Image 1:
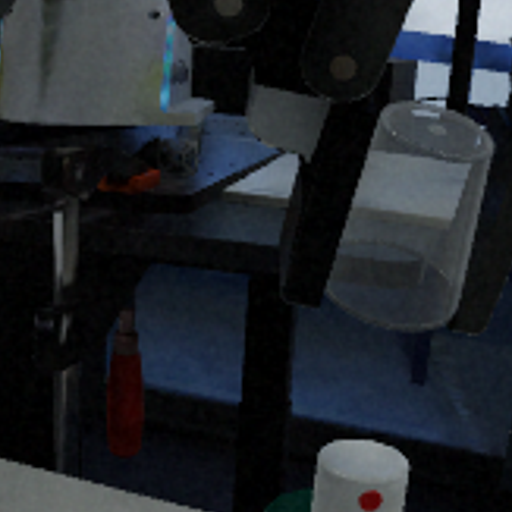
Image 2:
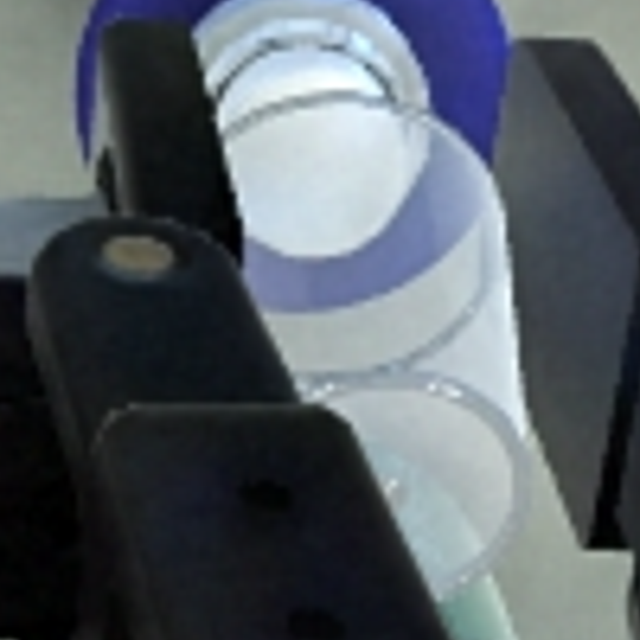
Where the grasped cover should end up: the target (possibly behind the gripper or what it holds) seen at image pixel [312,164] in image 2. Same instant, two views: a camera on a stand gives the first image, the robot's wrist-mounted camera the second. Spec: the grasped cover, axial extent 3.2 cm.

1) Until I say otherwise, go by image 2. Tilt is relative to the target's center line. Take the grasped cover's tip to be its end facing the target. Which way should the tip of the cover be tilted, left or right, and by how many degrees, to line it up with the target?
Right, 4 degrees
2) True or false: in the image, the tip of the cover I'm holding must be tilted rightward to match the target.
True
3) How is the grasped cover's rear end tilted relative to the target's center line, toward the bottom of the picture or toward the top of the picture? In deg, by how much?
20° down
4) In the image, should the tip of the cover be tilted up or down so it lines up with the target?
down
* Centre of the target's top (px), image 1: [364, 457]
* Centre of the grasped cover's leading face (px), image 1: [388, 284]
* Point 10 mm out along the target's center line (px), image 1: [370, 409]
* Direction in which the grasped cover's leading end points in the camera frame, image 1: [-0.20, 0.69, 0.70]
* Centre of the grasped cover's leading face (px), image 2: [331, 239]
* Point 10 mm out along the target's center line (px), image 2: [317, 182]
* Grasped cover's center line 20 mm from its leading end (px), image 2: [363, 391]
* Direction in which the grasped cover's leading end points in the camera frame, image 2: [0.04, -0.42, 0.91]
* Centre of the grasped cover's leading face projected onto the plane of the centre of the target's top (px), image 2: [312, 169]
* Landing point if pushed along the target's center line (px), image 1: [364, 458]
